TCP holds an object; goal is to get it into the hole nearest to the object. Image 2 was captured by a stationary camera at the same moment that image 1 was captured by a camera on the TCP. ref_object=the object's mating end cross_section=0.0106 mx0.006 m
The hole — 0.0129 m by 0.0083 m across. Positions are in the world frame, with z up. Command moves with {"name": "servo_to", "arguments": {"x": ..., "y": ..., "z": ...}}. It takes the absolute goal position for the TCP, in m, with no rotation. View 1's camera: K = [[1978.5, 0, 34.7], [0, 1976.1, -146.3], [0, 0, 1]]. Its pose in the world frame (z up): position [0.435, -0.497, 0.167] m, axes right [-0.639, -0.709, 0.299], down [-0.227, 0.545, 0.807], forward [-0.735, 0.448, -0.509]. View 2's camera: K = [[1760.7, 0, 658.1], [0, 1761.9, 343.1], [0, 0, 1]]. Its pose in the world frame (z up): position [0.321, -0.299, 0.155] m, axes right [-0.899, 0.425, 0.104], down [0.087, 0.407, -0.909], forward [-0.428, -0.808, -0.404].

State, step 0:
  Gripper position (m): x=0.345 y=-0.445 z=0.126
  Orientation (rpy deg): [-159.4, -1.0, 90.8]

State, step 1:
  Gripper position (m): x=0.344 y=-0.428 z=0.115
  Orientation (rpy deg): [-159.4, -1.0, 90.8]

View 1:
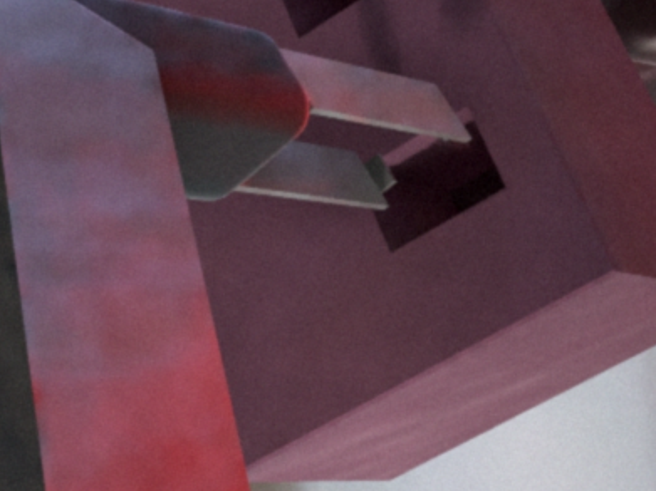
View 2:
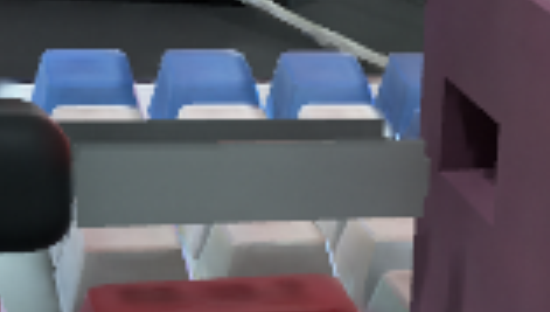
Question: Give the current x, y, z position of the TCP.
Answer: x=0.344 y=-0.428 z=0.115

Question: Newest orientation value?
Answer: [-159.4, -1.0, 90.8]
